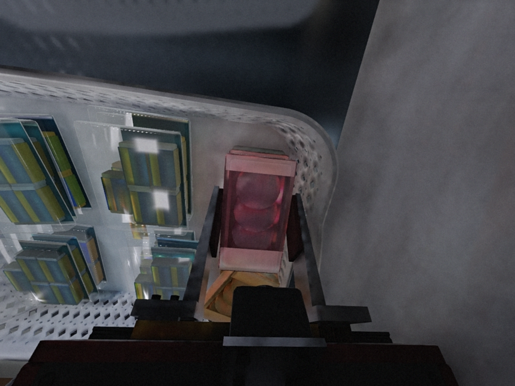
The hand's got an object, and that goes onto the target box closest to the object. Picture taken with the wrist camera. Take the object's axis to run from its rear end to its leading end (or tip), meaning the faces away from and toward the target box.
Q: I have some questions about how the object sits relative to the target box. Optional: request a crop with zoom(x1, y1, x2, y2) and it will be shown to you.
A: zoom(170, 110, 370, 310)
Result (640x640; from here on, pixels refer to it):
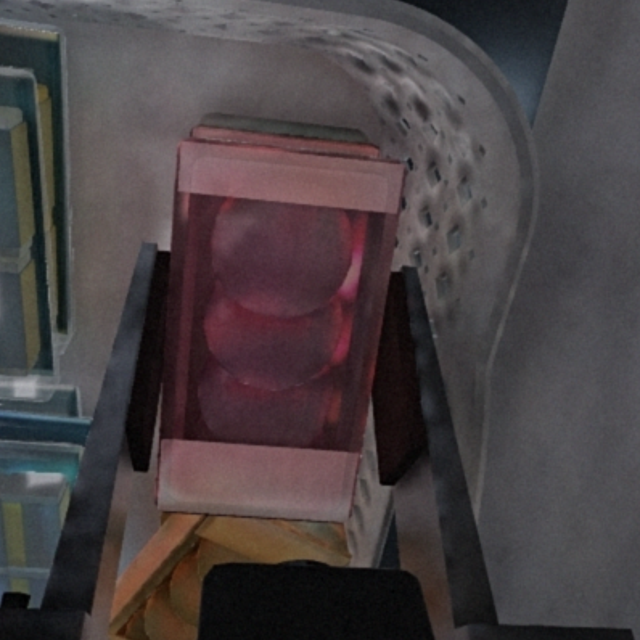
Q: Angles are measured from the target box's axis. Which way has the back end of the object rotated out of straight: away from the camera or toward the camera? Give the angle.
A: Toward the camera, 11.1°
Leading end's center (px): (269,317)
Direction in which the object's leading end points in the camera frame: [-0.04, -0.25, 0.97]
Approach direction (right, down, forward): [-0.02, -0.43, 0.90]
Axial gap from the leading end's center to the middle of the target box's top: 14 mm
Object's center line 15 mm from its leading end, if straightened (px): (270,349)
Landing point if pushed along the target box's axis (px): (269,292)
